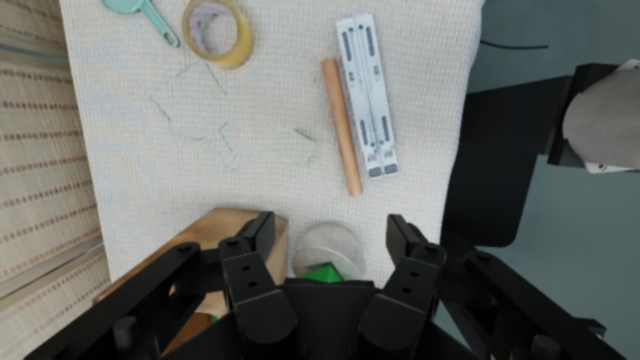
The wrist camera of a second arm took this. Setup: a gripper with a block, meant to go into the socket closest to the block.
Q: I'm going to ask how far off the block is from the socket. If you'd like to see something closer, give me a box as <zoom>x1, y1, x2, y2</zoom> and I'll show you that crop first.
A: <zoom>270, 240, 370, 340</zoom>
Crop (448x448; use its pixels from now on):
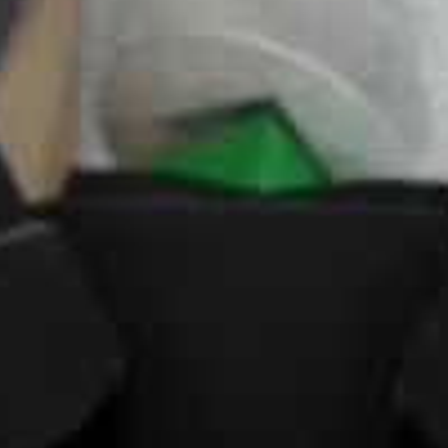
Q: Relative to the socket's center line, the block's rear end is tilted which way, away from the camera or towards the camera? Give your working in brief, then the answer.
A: If it were straight, the block would be seen about 55° from end-on
It's seen about 51° from end-on
Its rear end leans 55 - 51 = 4° towards the camera, so its leading end points away from the camera
Answer: Towards
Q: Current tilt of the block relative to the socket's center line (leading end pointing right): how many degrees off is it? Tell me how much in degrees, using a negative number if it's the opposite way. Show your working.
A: Leading end at (245, 187)
10 mm back along its center line: (242, 207)
If it were straight, that would be at (237, 207)
The difference has a component of 4.3 px right
At about 2.54 px/mm, that's 4.3 / 2.54 = 1.7 mm
Its rear end leans asin(1.7 / 10) = 10° that way, so its leading end points left
Answer: -10
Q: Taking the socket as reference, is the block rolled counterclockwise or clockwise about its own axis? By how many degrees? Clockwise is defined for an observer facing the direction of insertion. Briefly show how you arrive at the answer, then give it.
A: Across its leading end, its midline runs from (184, 207) to (309, 165)
Matched to the socket, that would run from (183, 206) to (310, 166)
So it's rolled about 2° counterclockwise
Answer: Counterclockwise, 2°
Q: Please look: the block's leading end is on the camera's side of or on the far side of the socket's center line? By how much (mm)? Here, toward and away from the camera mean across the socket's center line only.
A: Unclear from this view: probably between 2.0 mm to the camera's side and 11.0 mm to the far side. I'd look again from closer, or from another side.
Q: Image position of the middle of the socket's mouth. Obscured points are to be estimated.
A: (251, 162)
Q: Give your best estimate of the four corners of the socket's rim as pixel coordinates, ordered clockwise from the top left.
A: (152, 118), (274, 95), (353, 208), (230, 223)
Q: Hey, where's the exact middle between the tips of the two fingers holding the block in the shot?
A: (226, 230)
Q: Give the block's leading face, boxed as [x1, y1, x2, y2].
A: [141, 113, 350, 254]
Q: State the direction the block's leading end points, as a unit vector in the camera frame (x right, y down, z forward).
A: [0.16, -0.46, 0.87]
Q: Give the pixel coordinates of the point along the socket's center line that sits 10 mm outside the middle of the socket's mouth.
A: (243, 182)
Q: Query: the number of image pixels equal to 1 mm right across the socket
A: 2.5
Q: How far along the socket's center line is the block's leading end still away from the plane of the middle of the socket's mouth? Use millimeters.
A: 9.4 mm
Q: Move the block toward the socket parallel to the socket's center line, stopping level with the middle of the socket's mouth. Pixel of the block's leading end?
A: (252, 168)
